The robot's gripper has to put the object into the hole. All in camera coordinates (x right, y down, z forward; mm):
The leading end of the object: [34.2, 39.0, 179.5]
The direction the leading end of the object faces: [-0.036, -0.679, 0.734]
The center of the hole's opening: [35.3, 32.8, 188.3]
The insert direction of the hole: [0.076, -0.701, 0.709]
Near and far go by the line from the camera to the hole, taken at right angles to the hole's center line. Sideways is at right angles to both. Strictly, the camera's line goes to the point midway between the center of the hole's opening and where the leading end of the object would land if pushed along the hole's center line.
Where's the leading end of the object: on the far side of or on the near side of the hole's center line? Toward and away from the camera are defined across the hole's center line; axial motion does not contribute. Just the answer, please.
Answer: near side

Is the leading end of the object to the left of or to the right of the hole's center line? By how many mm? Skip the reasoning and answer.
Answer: 0.0 mm

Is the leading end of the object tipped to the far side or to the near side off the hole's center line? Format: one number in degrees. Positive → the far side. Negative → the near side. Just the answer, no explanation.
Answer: 1

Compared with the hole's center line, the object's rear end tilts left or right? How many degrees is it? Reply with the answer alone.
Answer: 7° right
